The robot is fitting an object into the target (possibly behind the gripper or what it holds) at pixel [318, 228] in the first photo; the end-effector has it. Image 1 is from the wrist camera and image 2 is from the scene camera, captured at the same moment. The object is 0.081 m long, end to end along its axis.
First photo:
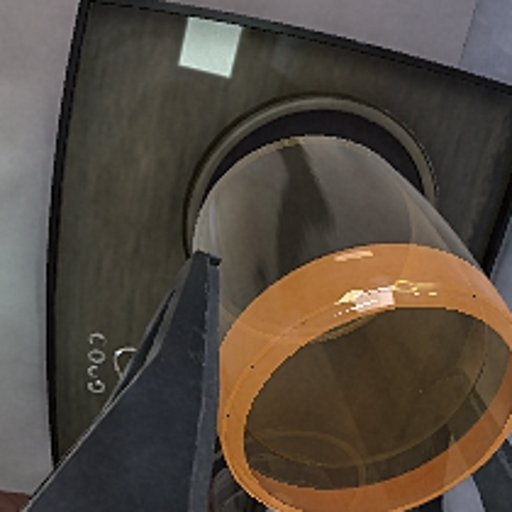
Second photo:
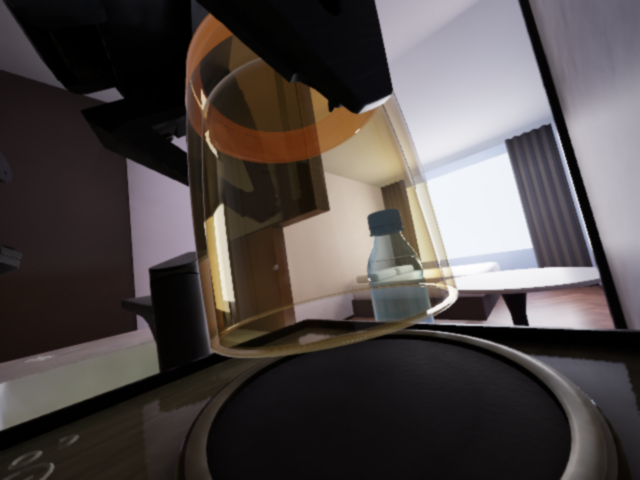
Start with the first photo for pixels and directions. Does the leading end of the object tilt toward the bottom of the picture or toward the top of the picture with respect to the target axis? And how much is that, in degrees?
1° up
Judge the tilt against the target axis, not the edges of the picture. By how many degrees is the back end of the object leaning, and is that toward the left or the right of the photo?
3°, toward the left.
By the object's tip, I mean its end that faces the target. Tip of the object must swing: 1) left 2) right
1
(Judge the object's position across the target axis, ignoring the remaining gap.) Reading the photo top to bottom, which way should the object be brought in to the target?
Toward the bottom
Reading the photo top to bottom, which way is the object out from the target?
Toward the top
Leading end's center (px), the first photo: [308, 247]
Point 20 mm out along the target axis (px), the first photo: [333, 251]
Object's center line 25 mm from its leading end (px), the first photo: [325, 286]
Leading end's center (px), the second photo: [332, 310]
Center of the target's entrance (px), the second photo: [364, 376]
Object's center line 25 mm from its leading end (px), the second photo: [316, 234]
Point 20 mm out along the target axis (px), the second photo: [352, 306]
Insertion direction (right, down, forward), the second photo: [0.16, 0.98, -0.12]
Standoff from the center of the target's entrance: 19 mm
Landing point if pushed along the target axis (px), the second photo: [342, 372]
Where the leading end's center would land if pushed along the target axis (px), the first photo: [296, 225]
